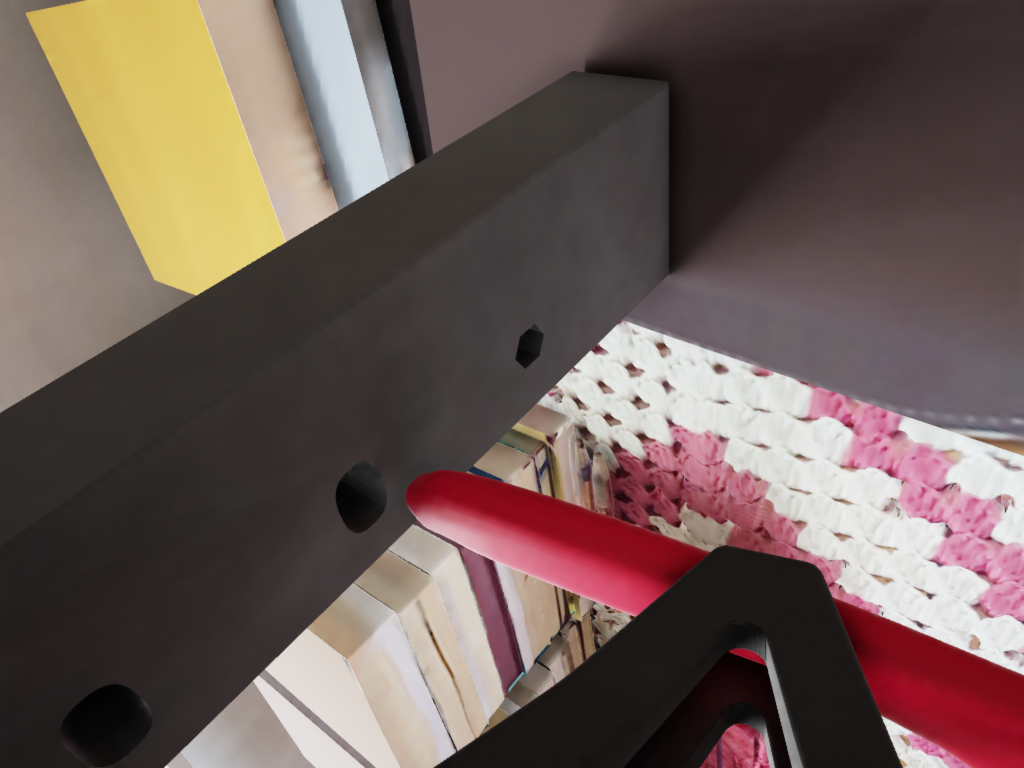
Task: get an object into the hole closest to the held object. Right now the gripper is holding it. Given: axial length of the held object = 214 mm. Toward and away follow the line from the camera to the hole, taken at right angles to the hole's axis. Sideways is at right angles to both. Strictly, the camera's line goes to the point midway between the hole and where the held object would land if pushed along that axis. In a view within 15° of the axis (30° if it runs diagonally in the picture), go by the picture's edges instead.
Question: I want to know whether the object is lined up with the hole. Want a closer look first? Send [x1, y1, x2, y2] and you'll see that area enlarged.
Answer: [160, 288, 640, 768]
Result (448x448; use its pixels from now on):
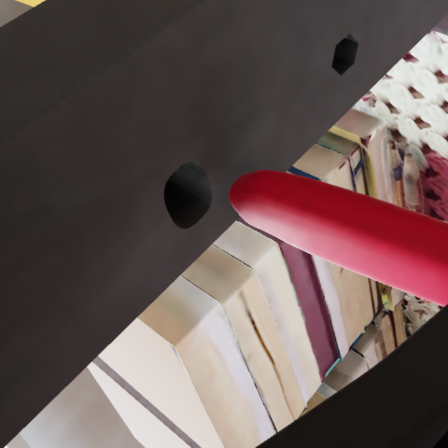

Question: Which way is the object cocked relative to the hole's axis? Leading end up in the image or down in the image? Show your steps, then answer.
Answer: Leading end at [235, 188]
30 mm back along its center line: [351, 232]
If it were straight, that would be at [345, 252]
The difference has a component of 19.4 px up in the image
At about 5.34 px/mm, that's 19.4 / 5.34 = 3.6 mm
Its back end leans asin(3.6 / 30) = 7° that way, so its leading end points down in the image
Final answer: Down

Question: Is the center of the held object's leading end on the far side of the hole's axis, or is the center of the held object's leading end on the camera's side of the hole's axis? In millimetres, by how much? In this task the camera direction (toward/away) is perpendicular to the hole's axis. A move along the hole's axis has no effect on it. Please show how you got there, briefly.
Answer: Leading end at [235, 188], hole at [188, 195]
Gap along the axis ≈ 9.6 mm
Pushed straight in, it lands at [205, 171]
Its miss has a component of 1.4 px away from the camera
Scale that way ≈ 2.87 px/mm
Offset = 1.4 / 2.87 = 0.5 mm
Final answer: Far side, 0.5 mm
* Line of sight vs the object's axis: 51 degrees
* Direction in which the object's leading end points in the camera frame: [-0.81, -0.20, 0.55]
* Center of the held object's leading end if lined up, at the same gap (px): [218, 214]
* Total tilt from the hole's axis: 8 degrees
